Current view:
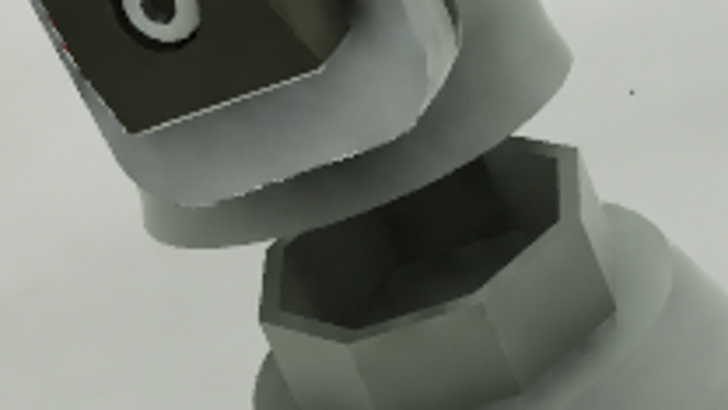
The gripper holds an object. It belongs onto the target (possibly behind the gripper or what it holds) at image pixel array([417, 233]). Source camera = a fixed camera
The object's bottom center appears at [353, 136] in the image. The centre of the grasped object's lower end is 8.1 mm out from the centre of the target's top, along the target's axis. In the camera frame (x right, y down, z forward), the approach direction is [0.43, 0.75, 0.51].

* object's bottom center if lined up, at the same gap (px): [374, 133]

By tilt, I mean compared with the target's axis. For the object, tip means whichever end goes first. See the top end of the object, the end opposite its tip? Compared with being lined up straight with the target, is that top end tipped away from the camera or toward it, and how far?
Away from the camera, 9 degrees.

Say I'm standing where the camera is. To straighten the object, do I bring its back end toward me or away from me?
Toward
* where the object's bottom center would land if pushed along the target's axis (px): [397, 235]
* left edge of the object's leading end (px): [143, 224]
